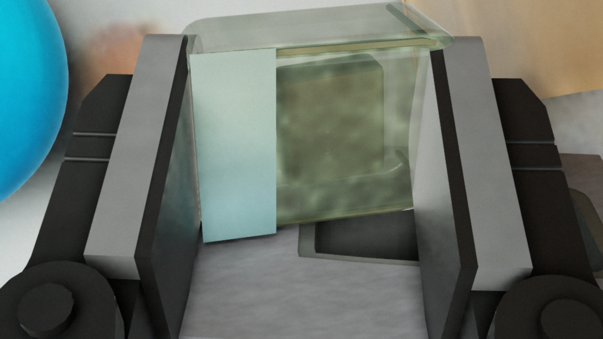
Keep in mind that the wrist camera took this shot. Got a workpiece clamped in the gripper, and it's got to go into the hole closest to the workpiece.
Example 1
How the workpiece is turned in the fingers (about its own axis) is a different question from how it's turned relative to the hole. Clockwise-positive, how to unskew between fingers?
+16°
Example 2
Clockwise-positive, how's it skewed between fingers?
-16°
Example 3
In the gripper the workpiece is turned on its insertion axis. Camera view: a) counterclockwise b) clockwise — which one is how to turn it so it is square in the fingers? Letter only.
b
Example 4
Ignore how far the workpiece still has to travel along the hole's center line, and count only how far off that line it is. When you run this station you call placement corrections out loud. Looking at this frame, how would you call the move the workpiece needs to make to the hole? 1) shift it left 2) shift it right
2
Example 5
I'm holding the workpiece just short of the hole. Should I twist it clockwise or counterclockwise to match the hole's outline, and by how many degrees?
Clockwise, 16 degrees.
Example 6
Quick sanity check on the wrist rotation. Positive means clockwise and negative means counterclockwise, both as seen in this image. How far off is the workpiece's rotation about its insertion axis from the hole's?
-16°
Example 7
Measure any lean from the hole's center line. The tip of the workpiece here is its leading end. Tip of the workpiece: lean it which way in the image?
Left
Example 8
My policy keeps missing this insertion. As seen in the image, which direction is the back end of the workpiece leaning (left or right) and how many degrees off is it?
Left, 2 degrees
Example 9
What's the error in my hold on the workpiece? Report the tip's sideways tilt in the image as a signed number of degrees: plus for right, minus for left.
2°
